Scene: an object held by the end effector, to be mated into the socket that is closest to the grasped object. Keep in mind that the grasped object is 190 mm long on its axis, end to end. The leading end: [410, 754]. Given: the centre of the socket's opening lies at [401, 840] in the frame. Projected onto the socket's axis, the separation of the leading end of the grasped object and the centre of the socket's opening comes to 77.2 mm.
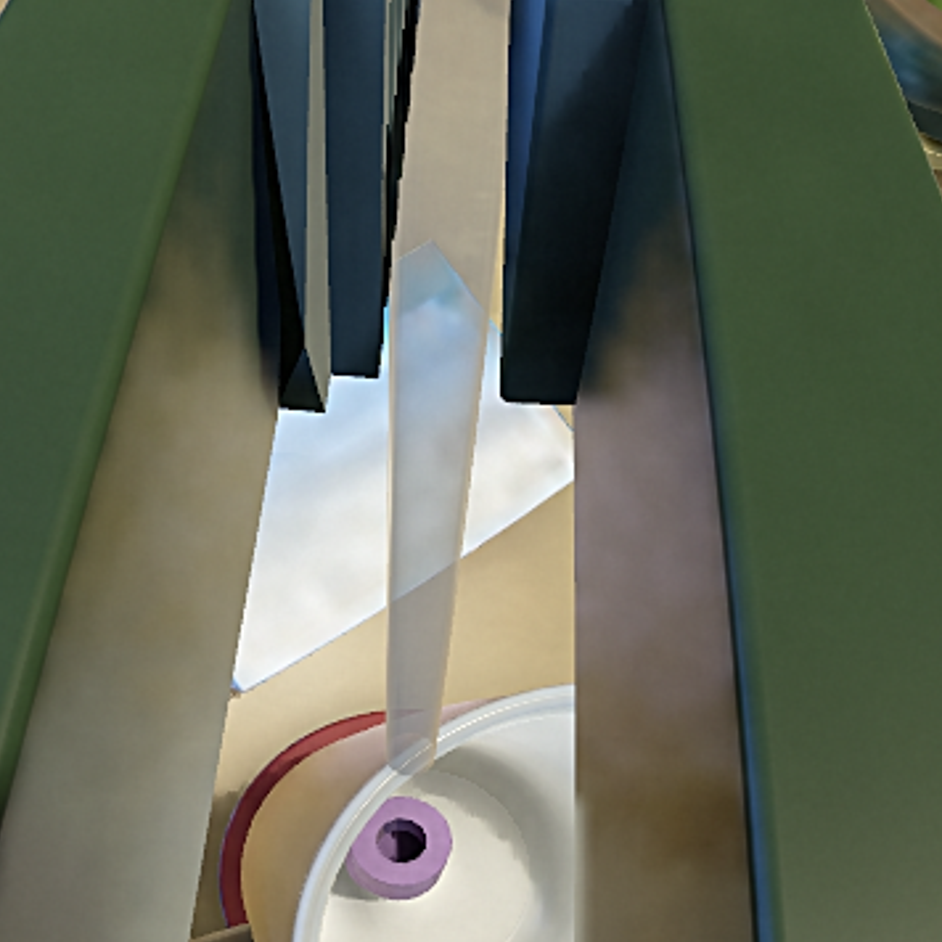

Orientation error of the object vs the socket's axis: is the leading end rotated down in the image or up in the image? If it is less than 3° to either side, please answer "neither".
down
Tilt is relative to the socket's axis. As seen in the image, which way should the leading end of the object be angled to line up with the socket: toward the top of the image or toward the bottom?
top
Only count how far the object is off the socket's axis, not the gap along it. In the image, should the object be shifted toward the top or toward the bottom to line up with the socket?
Toward the bottom
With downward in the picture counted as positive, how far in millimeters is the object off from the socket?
-3.7 mm
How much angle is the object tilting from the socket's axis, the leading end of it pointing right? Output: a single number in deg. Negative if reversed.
0
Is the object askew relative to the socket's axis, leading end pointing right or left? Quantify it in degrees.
0°
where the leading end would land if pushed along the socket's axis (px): [402, 823]
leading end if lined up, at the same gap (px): [409, 777]
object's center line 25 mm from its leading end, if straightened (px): [414, 720]
